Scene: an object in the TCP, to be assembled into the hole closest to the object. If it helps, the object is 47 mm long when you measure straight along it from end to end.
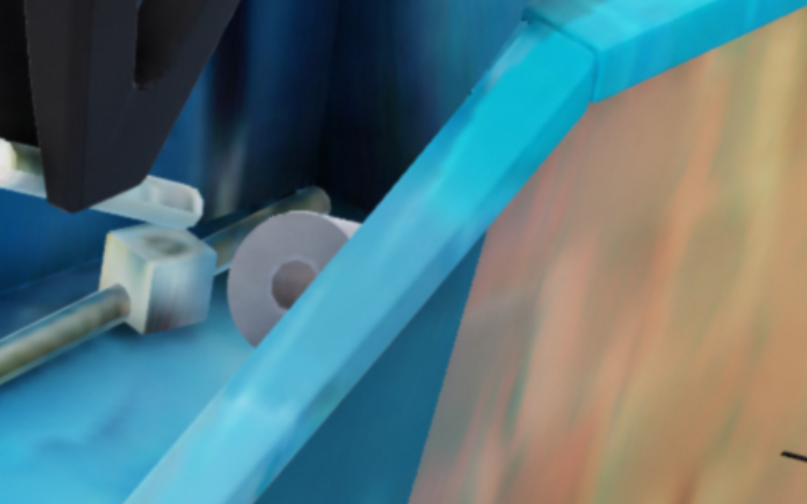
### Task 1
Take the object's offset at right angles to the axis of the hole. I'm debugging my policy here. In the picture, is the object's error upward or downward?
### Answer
Upward
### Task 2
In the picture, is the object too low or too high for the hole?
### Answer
It's too high in the picture.
